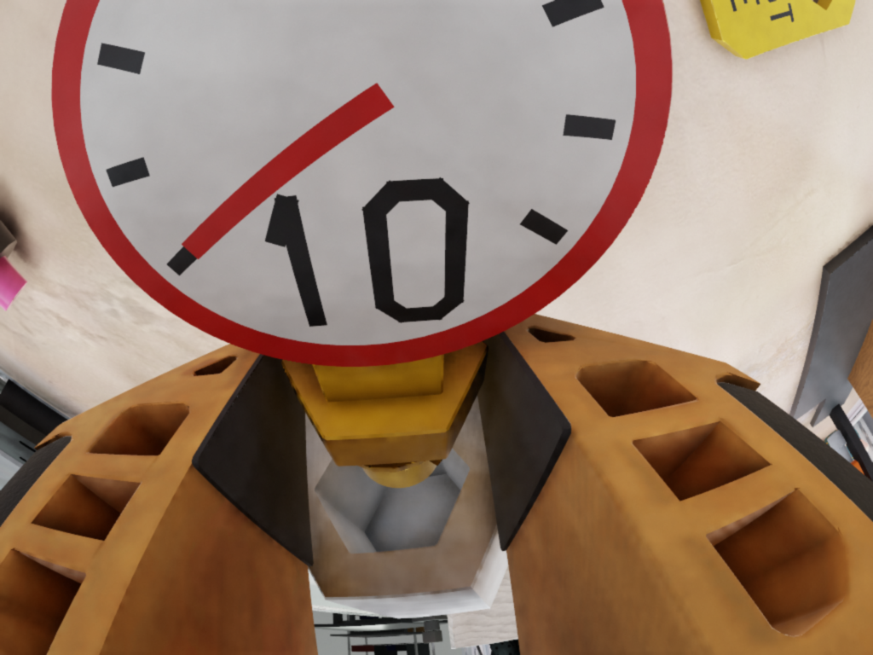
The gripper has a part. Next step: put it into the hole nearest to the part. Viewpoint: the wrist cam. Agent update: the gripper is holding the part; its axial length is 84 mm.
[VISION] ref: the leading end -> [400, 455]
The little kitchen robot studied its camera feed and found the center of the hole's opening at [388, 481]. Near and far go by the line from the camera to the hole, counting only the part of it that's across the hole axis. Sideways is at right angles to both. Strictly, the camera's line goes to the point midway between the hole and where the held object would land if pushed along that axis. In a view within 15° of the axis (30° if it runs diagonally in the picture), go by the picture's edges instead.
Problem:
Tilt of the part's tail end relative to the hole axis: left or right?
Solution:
Right
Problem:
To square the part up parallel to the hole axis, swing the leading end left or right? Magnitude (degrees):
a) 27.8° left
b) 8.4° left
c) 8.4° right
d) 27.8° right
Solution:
c
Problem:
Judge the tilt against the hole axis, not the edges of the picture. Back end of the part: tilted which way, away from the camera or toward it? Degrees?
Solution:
Toward the camera, 5.9°
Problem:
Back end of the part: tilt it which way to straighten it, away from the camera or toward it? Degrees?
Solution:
Away from the camera, 5.9°
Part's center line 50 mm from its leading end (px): [362, 205]
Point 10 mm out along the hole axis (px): [372, 459]
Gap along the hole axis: 5.8 mm
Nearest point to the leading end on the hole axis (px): [380, 469]
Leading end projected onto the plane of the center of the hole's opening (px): [407, 467]
